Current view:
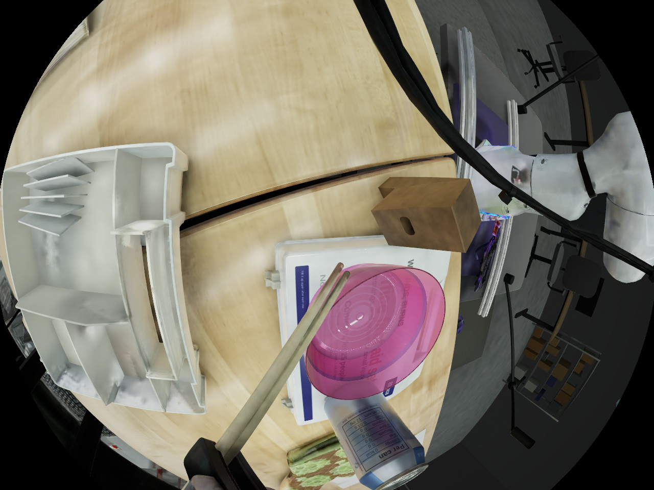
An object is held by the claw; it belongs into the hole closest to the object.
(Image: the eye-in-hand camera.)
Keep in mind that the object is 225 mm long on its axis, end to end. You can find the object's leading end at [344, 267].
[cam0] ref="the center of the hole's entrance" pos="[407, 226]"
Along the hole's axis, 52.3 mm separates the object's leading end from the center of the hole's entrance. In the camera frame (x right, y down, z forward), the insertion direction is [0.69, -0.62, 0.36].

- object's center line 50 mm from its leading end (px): [296, 345]
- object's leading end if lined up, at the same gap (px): [357, 280]
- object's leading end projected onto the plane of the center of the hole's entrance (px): [396, 215]

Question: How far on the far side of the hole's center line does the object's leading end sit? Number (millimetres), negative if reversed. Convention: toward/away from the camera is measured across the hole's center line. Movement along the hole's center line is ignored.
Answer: -0.7

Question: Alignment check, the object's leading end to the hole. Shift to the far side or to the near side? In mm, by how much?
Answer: far side, 0.7 mm

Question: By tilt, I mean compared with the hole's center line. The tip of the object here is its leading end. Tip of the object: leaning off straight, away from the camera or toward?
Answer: Away

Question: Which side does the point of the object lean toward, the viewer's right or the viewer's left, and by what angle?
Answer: The viewer's left, 12.8°
